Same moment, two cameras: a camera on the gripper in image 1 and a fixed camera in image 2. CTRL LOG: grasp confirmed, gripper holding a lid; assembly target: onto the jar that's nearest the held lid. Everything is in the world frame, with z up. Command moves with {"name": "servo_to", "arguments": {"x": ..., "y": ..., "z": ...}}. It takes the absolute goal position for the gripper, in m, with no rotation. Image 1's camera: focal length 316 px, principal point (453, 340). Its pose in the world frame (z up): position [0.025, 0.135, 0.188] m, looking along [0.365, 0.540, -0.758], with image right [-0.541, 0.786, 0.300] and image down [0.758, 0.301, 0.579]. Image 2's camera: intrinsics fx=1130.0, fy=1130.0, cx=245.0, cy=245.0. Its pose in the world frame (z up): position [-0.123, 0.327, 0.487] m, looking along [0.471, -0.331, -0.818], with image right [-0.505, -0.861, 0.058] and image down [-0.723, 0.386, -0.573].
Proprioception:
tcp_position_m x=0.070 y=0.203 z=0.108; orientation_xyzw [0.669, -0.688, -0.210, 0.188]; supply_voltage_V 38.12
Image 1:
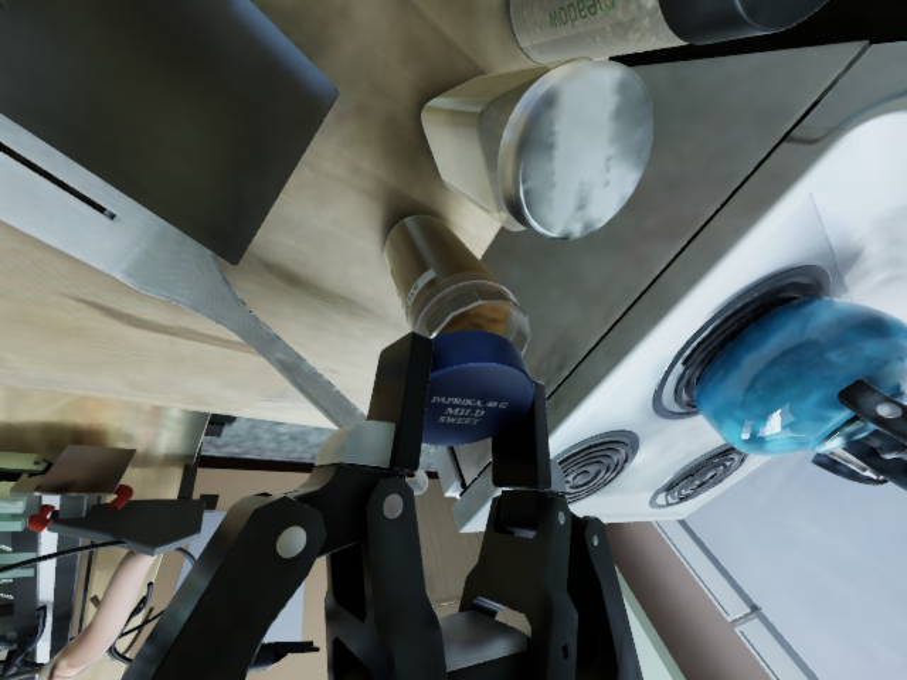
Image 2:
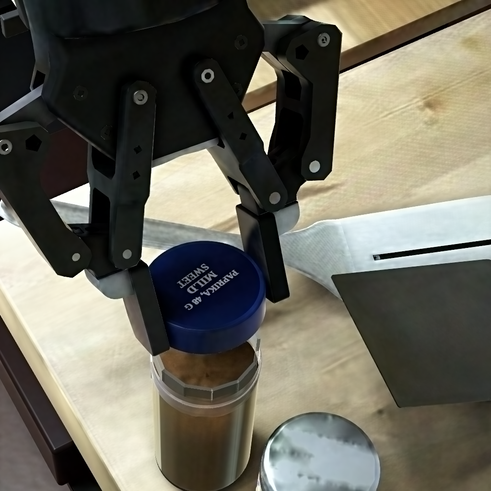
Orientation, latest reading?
[0.669, -0.688, -0.210, 0.188]
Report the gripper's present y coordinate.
0.203
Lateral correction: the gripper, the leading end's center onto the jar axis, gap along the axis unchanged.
{"name": "servo_to", "arguments": {"x": 0.058, "y": 0.208, "z": 0.108}}
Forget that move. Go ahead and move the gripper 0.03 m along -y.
{"name": "servo_to", "arguments": {"x": 0.070, "y": 0.173, "z": 0.108}}
